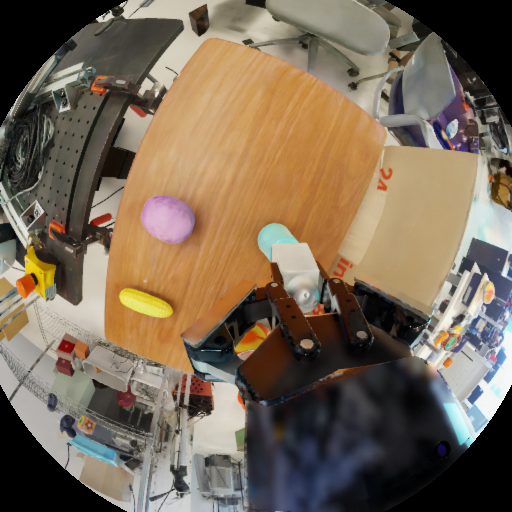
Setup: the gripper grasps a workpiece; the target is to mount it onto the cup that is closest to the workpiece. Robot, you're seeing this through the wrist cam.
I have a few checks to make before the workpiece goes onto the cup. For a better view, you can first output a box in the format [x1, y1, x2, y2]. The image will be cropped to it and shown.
[230, 210, 340, 320]
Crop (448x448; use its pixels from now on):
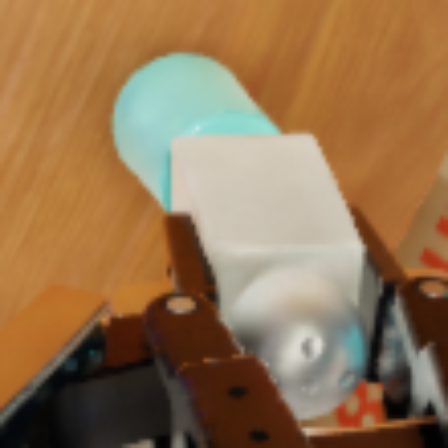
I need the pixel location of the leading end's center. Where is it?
(241,201)
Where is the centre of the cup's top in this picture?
(230,180)
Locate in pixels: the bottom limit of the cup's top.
(227,245)
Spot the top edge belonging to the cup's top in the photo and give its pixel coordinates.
(233,113)
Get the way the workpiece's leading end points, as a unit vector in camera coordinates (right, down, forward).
[0.01, -0.37, 0.93]
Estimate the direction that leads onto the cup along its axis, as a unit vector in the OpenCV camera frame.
[-0.12, -0.32, 0.94]
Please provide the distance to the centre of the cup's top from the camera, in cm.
22.2 cm
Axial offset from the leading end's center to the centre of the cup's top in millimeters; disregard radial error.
Hard to tell at this size: roughly 12 to 35 mm. A closer look would help.
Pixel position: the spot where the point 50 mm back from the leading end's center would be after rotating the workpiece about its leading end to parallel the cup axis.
(311,287)
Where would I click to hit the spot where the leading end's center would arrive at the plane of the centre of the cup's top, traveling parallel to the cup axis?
(219,174)
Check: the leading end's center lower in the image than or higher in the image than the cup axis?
higher
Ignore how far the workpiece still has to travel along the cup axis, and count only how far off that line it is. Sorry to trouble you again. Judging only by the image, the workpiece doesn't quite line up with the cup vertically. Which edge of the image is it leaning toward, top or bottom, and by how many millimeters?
Top, 2 mm
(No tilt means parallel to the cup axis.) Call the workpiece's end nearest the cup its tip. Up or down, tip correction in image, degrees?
Down 3°
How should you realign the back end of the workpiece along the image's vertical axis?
Tilt it up
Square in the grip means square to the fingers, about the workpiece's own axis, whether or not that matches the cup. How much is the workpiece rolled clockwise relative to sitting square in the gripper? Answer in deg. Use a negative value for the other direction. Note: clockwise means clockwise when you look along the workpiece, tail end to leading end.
0
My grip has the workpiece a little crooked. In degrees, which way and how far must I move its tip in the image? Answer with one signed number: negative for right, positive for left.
7°
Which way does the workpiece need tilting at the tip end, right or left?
Left
